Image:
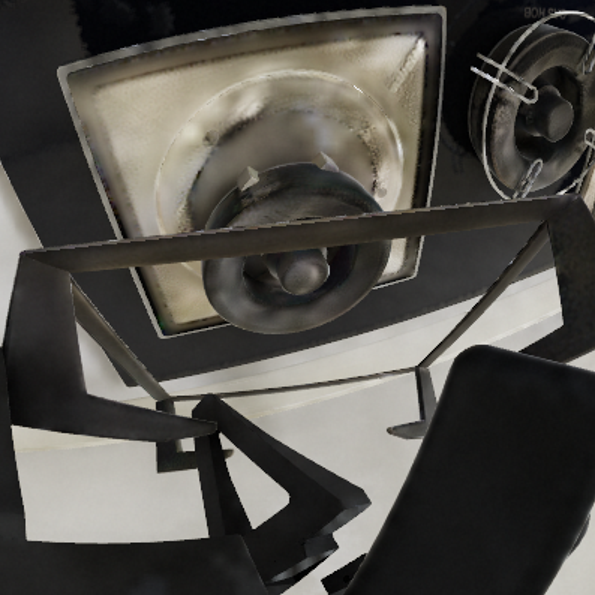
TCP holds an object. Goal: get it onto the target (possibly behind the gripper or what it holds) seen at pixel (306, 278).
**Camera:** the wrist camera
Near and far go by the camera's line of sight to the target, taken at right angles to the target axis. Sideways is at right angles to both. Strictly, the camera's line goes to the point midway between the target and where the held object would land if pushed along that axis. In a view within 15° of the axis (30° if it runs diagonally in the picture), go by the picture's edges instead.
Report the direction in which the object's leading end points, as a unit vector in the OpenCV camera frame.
[-0.06, -0.82, 0.58]
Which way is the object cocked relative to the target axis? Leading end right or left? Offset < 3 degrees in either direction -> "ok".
Right
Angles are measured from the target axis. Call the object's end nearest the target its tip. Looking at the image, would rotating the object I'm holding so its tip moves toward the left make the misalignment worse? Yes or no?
No
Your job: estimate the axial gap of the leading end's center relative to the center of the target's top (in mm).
44.1
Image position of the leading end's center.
(309, 339)
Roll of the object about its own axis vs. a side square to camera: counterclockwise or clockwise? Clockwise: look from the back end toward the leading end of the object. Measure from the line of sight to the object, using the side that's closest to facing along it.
Clockwise
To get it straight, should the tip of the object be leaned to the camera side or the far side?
Lean it 14° to the far side.
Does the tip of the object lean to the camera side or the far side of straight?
It leans to the camera side, by 14°.
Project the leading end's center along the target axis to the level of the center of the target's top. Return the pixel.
(288, 284)
